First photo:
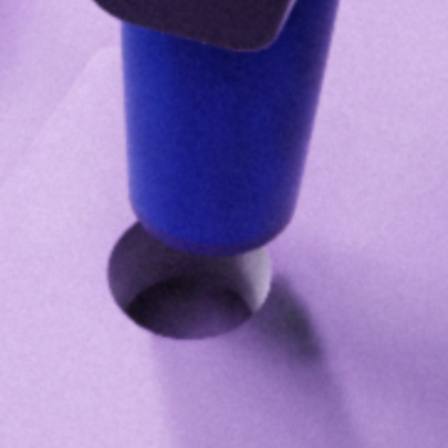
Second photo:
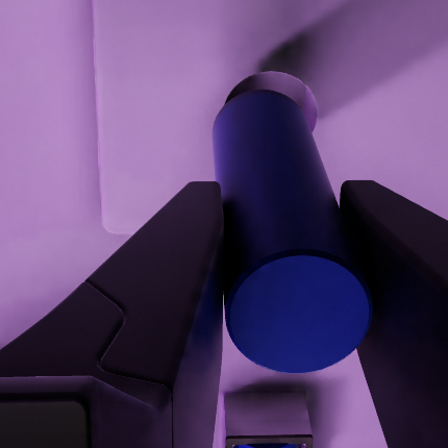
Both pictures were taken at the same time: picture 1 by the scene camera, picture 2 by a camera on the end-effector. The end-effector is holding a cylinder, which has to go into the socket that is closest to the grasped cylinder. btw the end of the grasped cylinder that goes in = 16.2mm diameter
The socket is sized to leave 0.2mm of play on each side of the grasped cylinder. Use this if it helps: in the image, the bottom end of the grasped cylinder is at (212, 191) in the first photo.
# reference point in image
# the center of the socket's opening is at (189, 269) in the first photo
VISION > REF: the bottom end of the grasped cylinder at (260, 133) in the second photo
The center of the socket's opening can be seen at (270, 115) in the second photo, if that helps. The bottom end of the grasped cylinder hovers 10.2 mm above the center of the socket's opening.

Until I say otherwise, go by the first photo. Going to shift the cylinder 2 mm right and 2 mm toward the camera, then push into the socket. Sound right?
No. That move goes the wrong way. Shift the cylinder 2 mm left and 2 mm toward the camera. Then push it straight in.
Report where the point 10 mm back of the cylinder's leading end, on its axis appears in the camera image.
(218, 117)
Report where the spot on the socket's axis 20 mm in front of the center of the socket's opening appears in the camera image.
(190, 134)
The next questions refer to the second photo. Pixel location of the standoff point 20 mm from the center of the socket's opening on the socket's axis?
(282, 168)
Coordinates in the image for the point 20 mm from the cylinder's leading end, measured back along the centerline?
(271, 190)
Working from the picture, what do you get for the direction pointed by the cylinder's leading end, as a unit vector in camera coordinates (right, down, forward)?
[-0.03, -0.31, 0.95]
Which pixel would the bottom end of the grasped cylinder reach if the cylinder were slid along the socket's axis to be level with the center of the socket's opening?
(255, 109)
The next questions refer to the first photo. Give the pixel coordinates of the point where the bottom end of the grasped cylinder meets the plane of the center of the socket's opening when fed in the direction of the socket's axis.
(210, 253)
